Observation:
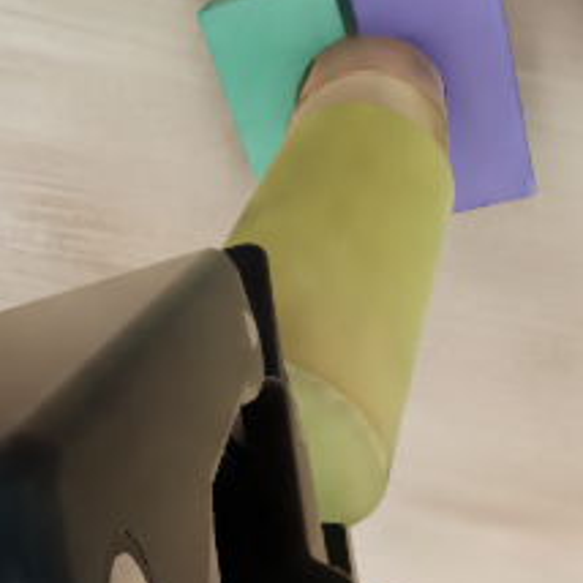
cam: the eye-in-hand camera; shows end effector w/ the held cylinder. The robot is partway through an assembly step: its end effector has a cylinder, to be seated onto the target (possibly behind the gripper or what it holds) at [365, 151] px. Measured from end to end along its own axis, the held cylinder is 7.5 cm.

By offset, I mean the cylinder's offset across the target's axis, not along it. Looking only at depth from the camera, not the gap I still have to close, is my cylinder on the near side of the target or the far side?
It's on the near side.
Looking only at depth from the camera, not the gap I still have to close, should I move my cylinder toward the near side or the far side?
Toward the far side.
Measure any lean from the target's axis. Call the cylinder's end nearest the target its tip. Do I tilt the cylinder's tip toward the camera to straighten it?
No.
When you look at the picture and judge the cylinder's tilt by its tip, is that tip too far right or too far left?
The tip is too far right.
